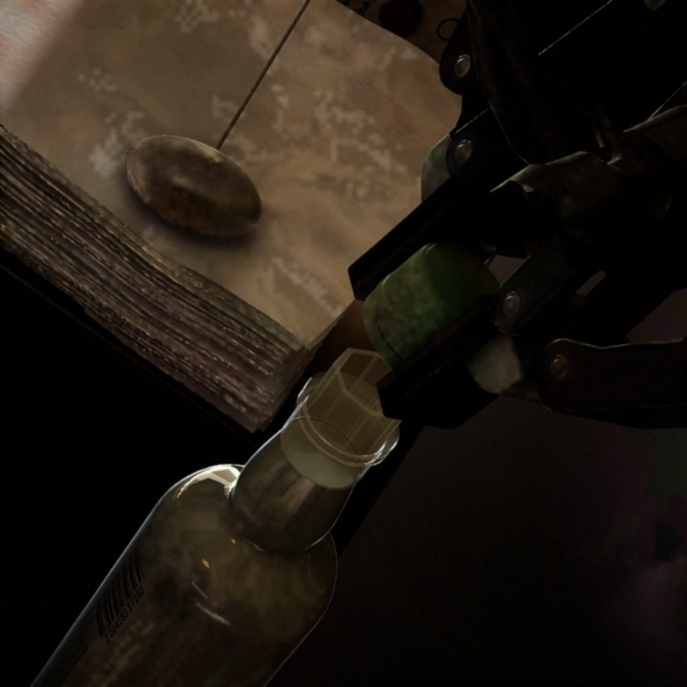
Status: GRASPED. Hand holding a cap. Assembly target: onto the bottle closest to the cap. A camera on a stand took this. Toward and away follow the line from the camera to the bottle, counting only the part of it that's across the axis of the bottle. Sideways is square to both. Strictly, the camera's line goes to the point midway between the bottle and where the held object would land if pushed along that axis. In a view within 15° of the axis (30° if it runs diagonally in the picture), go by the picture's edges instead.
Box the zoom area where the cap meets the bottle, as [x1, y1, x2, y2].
[290, 240, 520, 470]
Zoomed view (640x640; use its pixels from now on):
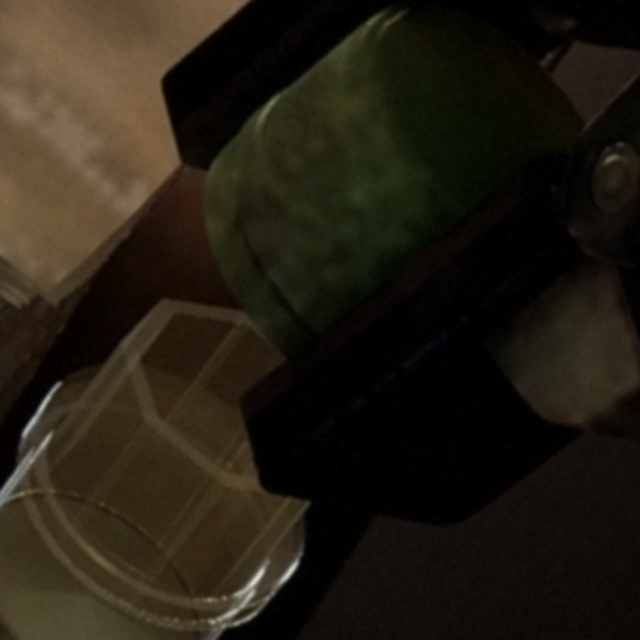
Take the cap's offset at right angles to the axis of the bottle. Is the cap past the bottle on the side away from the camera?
Yes
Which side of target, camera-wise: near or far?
Far.
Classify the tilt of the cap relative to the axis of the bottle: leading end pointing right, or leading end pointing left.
Left
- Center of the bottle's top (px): [236, 397]
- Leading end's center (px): [327, 269]
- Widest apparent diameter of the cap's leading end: 319 px
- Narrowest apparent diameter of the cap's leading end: 182 px
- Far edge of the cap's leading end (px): [382, 197]
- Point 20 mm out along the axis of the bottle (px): [361, 233]
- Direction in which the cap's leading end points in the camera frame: [-0.61, 0.53, 0.59]
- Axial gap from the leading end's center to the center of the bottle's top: 12 mm
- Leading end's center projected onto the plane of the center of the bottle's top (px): [252, 367]
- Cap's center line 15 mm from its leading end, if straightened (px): [423, 143]
